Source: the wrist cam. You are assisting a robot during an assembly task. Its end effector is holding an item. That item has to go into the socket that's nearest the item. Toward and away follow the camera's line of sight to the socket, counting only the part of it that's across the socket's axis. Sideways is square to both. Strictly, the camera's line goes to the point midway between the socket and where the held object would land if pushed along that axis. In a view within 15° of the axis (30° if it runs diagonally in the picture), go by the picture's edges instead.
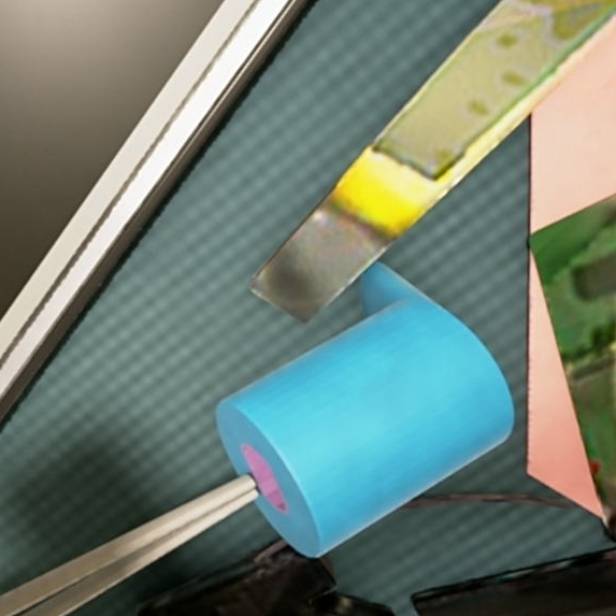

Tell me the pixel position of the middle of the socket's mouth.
[264, 478]

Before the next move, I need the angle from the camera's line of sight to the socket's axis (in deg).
74

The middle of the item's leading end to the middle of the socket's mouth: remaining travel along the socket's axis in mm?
3 mm

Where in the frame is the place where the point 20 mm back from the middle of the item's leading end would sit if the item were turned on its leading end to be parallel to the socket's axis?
[142, 550]

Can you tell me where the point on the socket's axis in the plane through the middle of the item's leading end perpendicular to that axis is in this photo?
[246, 489]

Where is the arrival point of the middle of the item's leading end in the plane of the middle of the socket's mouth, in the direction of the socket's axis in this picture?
[271, 474]

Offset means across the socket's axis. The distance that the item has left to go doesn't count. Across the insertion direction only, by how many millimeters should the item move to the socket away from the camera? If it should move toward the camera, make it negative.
+5 mm

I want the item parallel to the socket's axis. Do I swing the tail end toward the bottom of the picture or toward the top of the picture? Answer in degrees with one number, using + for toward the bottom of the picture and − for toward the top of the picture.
+1

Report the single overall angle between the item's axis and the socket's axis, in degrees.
1
